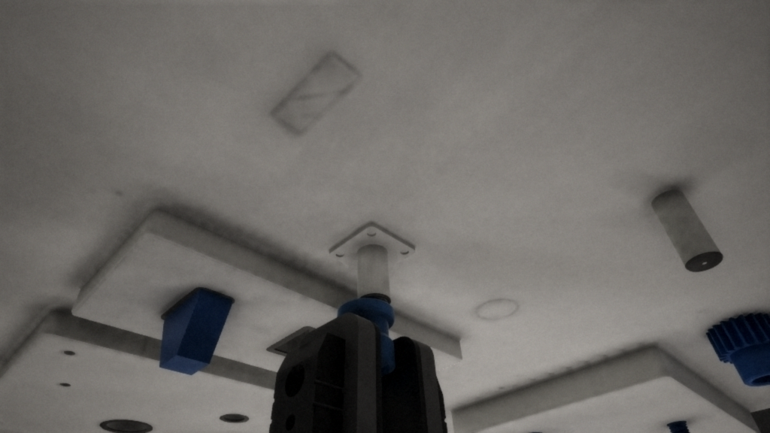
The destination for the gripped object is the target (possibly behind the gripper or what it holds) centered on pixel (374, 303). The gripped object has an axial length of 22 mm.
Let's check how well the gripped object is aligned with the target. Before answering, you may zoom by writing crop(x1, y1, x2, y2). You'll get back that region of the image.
crop(310, 260, 410, 360)
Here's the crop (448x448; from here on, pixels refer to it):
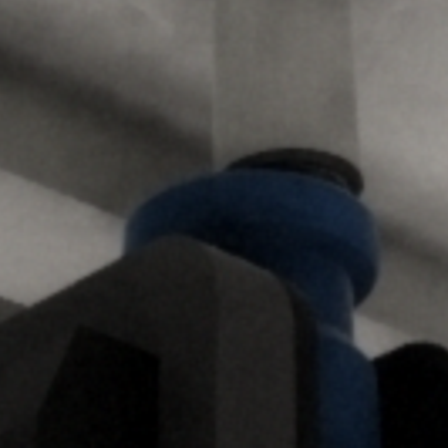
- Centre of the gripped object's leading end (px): [250, 228]
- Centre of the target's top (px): [288, 195]
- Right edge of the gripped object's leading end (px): [377, 224]
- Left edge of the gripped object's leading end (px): [123, 232]
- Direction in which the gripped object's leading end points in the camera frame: [-0.04, -0.77, 0.64]
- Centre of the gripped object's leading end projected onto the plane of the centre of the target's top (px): [250, 221]

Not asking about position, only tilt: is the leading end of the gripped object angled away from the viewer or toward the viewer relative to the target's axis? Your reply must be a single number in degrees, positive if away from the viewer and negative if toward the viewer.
0

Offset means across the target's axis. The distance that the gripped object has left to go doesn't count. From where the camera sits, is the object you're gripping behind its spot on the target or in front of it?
Behind

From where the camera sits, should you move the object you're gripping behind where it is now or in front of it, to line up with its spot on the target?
In front
